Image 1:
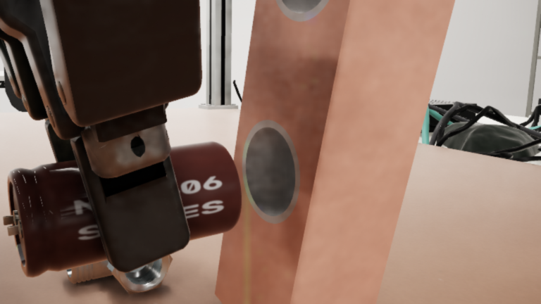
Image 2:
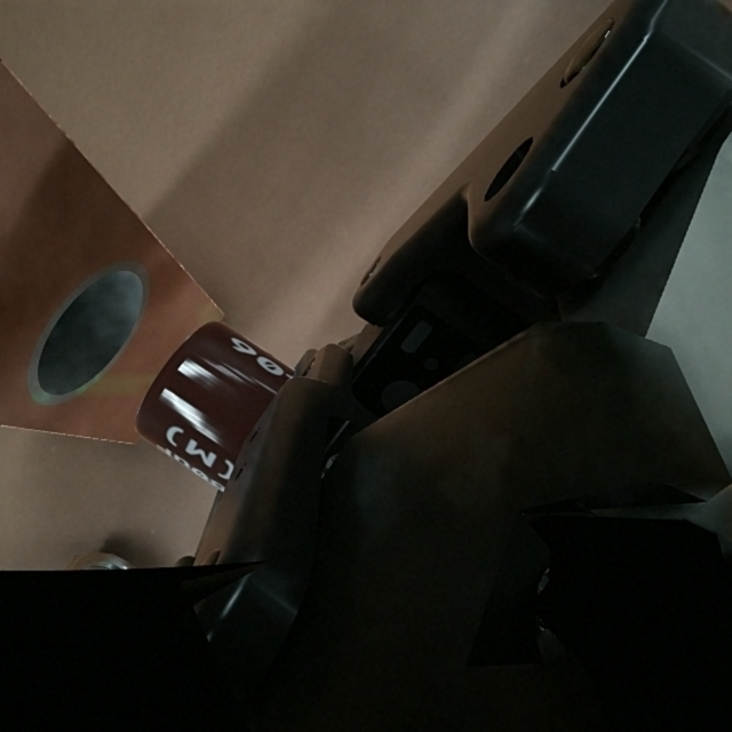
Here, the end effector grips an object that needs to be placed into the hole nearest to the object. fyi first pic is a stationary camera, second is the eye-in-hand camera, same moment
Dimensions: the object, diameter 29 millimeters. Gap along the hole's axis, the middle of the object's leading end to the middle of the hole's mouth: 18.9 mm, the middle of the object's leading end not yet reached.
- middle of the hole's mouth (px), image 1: (268, 171)
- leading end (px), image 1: (221, 185)
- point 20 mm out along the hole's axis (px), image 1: (216, 177)
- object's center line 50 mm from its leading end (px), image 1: (56, 216)
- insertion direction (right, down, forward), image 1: [0.83, -0.07, 0.55]
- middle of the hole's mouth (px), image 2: (94, 333)
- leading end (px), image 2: (177, 374)
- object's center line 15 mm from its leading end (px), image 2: (236, 414)
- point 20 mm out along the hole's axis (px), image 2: (172, 384)
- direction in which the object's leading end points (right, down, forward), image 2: [-0.83, -0.56, 0.01]
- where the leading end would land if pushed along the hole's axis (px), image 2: (104, 327)
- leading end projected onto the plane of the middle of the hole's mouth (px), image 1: (271, 180)
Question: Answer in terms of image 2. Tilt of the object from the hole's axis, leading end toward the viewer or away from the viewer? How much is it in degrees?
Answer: toward, 5°
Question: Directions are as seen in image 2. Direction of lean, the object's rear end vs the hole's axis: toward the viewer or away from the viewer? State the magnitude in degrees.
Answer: away, 5°
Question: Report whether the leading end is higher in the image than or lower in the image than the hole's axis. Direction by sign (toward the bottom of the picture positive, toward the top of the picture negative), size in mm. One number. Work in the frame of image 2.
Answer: -2.2
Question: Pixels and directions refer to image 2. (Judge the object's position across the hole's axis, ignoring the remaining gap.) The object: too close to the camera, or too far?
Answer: Too far
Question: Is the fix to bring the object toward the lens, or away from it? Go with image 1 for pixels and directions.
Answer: Away from the lens, 0.9 mm.
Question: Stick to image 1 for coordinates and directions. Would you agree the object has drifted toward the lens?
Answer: Yes
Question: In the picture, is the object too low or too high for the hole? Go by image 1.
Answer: It's too low in the picture.
